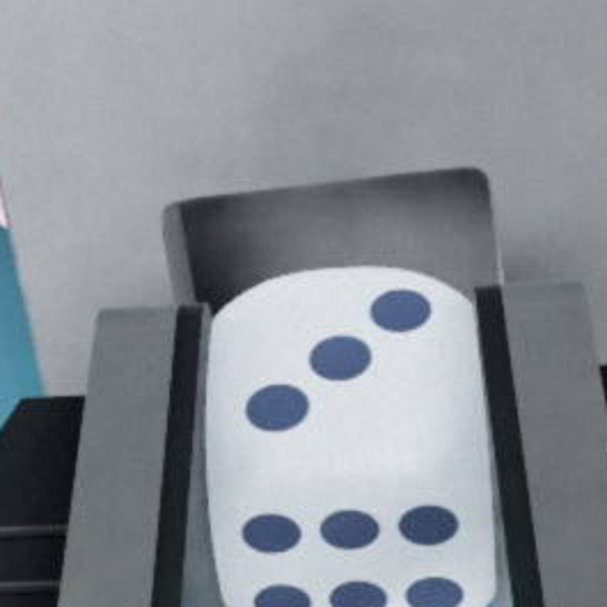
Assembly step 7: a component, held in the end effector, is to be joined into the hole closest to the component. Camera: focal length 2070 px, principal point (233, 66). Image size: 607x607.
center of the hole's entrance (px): (343, 324)
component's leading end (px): (346, 354)
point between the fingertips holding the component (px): (350, 475)
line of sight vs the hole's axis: 32°
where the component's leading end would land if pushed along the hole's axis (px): (344, 288)
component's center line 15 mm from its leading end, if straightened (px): (350, 489)
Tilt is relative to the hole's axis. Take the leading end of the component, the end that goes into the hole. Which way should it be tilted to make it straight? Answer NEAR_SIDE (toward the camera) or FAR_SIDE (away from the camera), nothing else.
FAR_SIDE
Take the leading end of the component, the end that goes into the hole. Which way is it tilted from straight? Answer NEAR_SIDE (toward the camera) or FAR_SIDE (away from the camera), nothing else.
NEAR_SIDE
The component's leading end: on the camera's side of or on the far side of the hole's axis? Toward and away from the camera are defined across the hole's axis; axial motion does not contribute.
camera's side
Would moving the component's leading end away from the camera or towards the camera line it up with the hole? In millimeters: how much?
away, 3.0 mm
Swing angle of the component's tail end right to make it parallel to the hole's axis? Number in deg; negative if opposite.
-1
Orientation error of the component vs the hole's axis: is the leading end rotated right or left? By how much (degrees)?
left, 1°
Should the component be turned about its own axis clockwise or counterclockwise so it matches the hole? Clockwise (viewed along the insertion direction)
counterclockwise
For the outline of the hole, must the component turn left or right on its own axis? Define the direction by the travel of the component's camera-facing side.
left
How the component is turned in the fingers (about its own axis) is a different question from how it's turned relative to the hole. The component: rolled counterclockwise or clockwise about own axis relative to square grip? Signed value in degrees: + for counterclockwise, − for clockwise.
1
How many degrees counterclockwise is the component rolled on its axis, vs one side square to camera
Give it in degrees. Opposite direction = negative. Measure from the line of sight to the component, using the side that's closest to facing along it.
2
